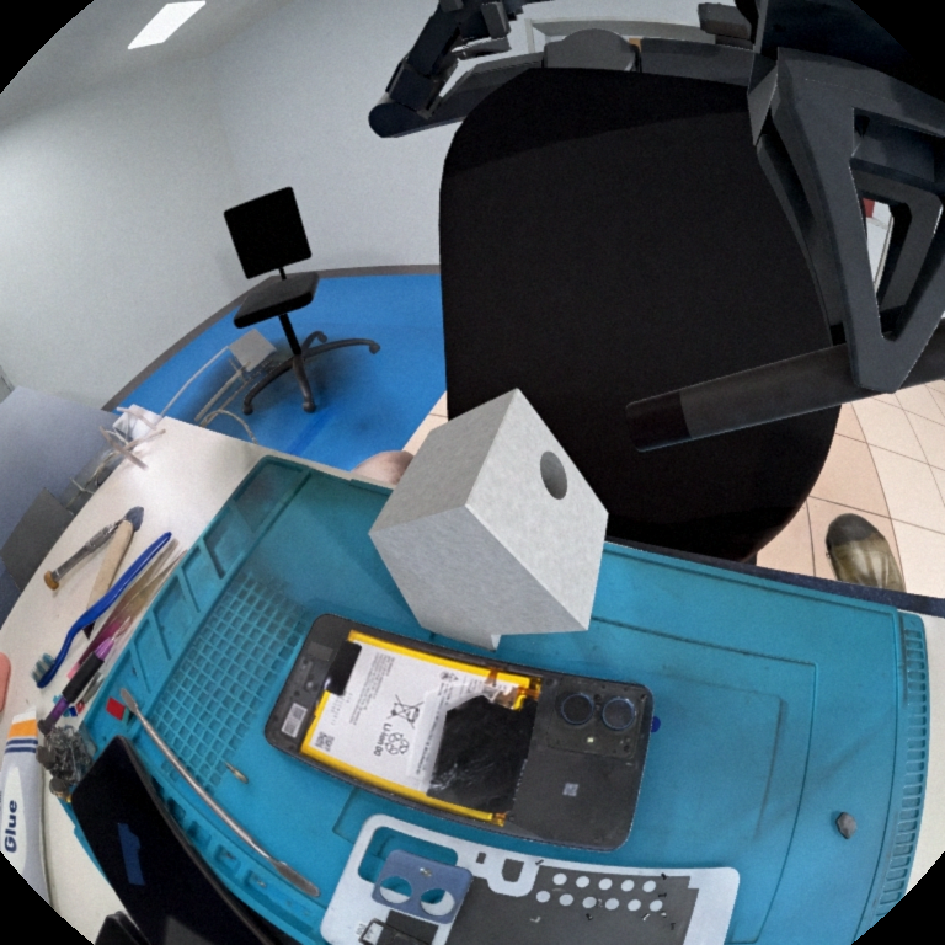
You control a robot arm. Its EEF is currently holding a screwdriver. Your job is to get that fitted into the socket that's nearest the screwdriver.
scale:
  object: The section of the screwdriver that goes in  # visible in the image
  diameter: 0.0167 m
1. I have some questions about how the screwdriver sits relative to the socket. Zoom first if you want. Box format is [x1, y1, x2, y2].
[510, 220, 860, 570]
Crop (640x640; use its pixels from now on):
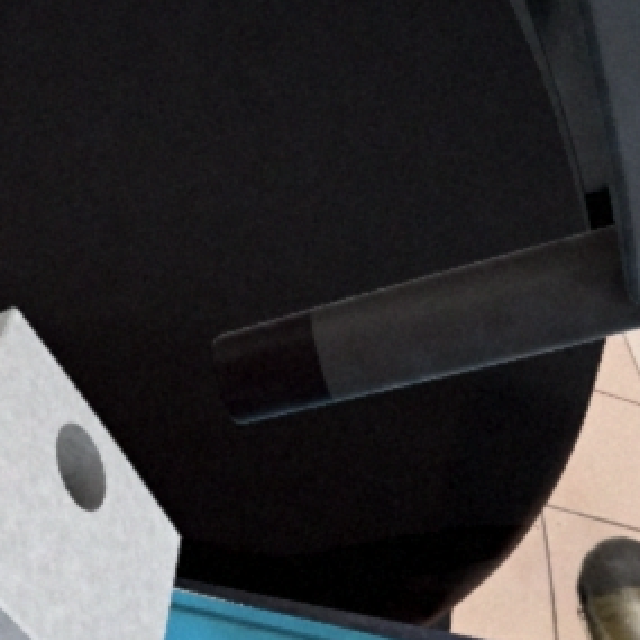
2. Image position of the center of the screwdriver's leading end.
(226, 380)
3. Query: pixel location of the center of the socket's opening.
(82, 466)
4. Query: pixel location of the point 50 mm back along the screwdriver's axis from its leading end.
(488, 312)
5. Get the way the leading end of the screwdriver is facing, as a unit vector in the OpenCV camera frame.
[-0.76, 0.19, 0.62]
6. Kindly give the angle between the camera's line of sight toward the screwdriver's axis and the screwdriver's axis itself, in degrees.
75°
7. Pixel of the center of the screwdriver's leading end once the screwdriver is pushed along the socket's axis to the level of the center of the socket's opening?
(91, 427)
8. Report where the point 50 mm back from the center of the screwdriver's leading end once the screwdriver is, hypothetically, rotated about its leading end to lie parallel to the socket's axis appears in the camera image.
(482, 290)
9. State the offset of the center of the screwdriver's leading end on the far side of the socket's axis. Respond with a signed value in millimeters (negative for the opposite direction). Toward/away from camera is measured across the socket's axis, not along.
9
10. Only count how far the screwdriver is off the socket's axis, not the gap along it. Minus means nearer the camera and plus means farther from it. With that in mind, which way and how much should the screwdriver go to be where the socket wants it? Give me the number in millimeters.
-9 mm
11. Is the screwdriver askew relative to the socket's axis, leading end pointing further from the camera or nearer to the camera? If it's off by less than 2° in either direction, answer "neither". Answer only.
neither
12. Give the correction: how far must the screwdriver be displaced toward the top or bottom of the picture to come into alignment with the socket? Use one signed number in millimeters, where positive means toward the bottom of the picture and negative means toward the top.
+7 mm
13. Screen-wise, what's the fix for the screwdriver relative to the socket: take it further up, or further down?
Take it further down on the screen.
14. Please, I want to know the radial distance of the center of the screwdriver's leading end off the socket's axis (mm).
11 mm
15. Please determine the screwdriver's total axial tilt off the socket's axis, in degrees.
4°
